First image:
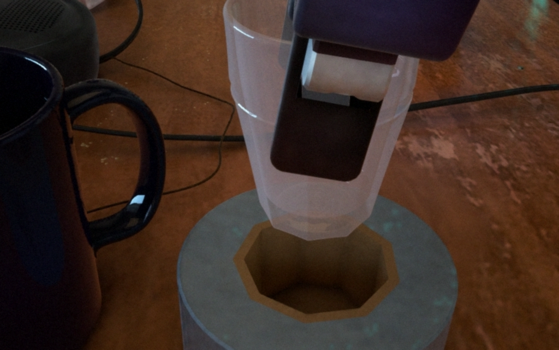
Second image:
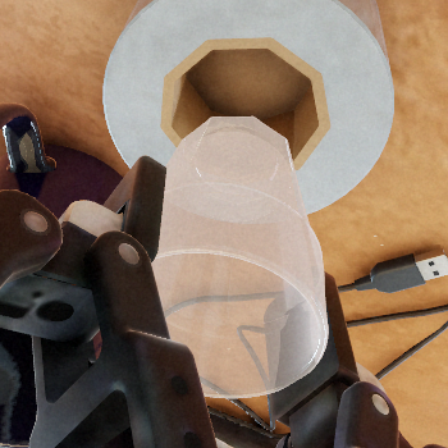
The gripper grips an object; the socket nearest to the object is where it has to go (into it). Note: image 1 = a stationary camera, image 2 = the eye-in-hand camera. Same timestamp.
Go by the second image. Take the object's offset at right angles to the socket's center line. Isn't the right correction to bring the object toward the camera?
Yes
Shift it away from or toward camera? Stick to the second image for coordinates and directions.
Toward
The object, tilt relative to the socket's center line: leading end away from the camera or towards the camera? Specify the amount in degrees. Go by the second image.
Towards, 1.5°
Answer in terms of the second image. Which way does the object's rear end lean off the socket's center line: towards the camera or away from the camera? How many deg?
Away, 1.5°
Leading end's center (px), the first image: (315, 206)
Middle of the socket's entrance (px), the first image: (316, 260)
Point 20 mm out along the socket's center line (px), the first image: (320, 212)
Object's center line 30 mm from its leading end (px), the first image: (319, 122)
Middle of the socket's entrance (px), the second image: (242, 114)
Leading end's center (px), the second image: (235, 161)
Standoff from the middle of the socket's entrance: 23.3 mm
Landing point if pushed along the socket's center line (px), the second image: (241, 119)
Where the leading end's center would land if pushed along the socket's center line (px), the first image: (311, 262)
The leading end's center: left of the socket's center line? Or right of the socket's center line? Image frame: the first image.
Left
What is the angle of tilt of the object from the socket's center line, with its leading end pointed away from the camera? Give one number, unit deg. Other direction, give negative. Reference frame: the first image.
1.1
